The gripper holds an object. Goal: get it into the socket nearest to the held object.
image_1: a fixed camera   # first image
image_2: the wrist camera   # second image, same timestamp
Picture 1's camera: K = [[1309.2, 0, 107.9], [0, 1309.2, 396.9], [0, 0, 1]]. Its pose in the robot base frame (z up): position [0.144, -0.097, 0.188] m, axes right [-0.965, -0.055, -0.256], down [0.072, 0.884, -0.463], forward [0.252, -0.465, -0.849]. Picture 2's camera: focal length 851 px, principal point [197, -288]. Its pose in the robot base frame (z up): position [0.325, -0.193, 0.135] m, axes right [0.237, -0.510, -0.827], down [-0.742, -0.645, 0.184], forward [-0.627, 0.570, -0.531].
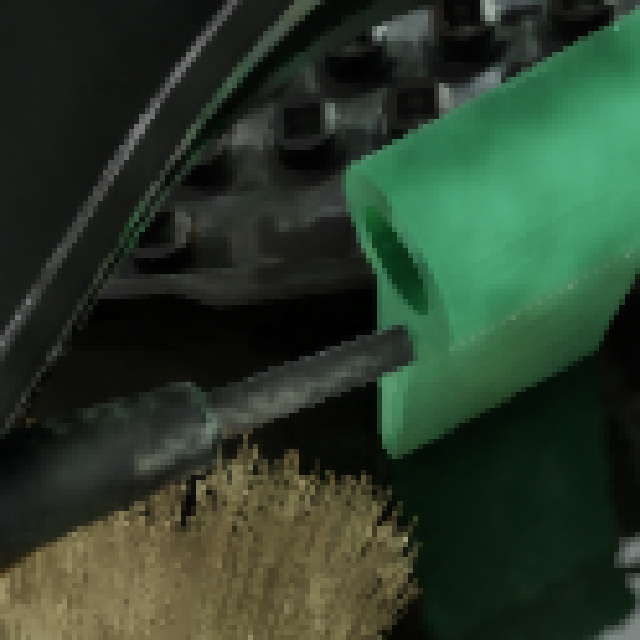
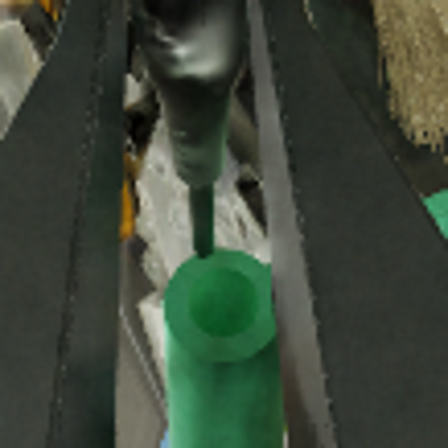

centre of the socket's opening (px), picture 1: [395, 261]
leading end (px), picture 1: [406, 343]
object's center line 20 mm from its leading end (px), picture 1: [227, 412]
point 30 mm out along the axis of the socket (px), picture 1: [147, 396]
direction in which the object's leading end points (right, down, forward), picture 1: [0.93, -0.36, 0.01]
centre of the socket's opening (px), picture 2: [222, 301]
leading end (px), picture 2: [204, 247]
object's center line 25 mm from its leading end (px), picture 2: [198, 156]
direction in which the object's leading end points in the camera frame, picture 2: [0.04, 0.91, 0.41]
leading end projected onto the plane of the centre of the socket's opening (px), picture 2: [204, 262]
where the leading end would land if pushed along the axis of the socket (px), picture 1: [438, 326]
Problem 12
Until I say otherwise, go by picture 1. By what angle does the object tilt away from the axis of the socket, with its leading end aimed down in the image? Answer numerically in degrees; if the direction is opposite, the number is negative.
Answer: 7.7
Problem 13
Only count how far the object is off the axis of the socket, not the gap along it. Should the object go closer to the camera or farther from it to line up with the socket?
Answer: Farther
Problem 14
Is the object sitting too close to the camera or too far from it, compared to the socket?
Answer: Too close
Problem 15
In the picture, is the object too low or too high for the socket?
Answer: It's too low in the picture.
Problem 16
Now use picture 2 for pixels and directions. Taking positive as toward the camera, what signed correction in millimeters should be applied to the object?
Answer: +7.9 mm
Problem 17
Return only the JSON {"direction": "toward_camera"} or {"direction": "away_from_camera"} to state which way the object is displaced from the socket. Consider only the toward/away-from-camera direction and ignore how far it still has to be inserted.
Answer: {"direction": "away_from_camera"}
